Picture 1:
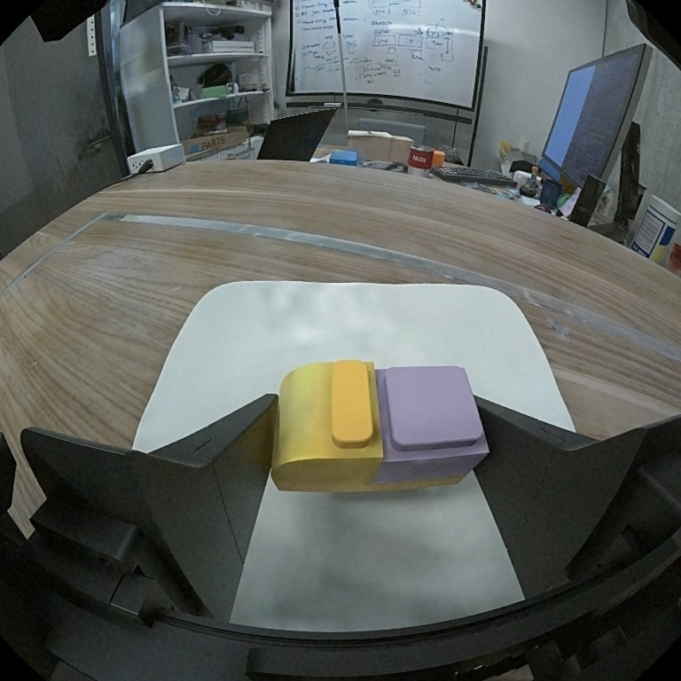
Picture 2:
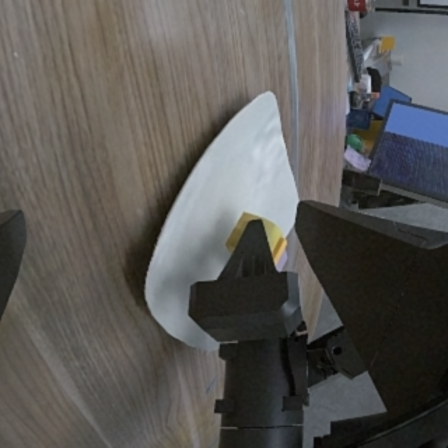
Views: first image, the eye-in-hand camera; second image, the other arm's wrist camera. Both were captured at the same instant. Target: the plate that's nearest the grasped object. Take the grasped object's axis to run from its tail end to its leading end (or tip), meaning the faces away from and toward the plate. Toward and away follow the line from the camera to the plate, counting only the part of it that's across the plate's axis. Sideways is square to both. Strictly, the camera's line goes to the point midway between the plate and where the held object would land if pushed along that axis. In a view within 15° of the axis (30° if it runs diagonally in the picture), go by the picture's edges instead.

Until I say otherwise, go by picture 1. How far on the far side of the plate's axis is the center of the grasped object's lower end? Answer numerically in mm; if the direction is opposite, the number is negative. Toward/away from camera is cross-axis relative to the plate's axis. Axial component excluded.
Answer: -8.4

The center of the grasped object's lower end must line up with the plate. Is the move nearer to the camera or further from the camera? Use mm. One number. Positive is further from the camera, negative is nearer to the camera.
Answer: 8.4
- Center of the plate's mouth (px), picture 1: (367, 441)
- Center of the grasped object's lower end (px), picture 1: (368, 450)
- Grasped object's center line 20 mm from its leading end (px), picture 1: (374, 425)
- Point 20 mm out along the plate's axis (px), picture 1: (371, 418)
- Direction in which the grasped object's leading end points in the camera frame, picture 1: [-0.02, 0.69, 0.72]
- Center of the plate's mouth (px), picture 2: (237, 234)
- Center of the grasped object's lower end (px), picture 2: (243, 245)
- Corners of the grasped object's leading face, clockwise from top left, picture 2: (243, 211), (257, 245), (242, 274), (224, 244)
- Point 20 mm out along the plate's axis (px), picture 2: (257, 240)
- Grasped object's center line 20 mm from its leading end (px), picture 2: (263, 252)
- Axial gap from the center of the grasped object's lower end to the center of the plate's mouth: 10.4 mm
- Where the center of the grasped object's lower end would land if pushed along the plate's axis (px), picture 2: (233, 241)
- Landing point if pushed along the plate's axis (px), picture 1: (366, 460)
